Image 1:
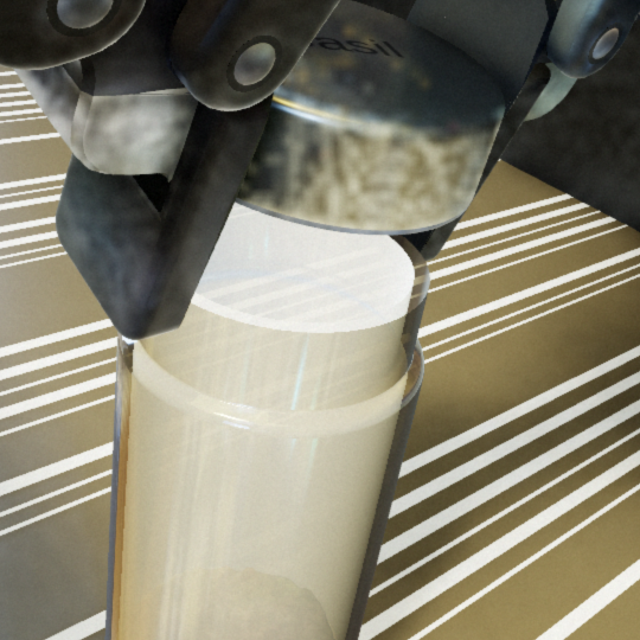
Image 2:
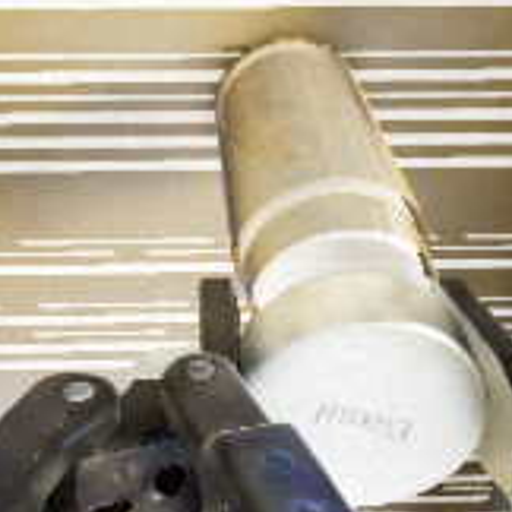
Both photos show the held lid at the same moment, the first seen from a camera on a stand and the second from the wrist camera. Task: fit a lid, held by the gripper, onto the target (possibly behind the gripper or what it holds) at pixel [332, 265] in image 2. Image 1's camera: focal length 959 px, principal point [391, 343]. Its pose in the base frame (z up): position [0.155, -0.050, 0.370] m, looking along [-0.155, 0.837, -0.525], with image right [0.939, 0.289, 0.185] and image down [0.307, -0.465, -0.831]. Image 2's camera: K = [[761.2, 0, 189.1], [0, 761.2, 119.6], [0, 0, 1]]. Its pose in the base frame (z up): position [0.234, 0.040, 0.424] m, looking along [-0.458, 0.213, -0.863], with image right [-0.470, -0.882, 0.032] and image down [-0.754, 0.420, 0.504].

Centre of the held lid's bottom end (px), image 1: [311, 146]
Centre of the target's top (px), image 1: [277, 327]
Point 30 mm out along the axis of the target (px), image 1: [306, 128]
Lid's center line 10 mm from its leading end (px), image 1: [330, 73]
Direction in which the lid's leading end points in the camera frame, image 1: [-0.27, 0.79, 0.55]
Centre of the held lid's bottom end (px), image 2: [348, 365]
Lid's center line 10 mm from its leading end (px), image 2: [358, 405]
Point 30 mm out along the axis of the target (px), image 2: [364, 374]
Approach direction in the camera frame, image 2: [-0.03, -0.50, 0.86]
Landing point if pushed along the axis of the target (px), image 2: [322, 269]
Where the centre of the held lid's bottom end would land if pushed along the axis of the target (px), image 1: [285, 320]
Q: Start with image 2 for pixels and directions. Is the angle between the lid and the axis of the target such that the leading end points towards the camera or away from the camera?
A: Away
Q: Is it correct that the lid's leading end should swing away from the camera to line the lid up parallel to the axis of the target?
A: No
